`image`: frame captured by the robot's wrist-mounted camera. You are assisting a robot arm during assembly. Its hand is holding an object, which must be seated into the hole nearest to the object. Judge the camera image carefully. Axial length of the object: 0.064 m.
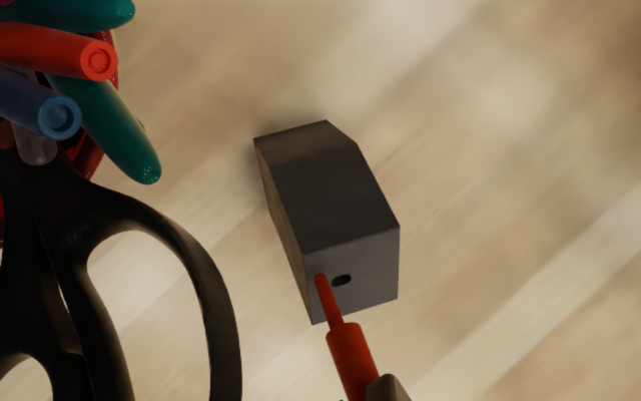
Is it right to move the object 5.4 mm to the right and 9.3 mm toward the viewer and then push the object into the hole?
No. That move goes the wrong way. Shift the object 5.4 mm to the right and 9.3 mm away from the viewer. Then push it straight in.
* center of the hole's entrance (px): [341, 280]
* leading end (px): [318, 275]
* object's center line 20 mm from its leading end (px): [340, 334]
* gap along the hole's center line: 1.6 mm
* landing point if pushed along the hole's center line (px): [316, 270]
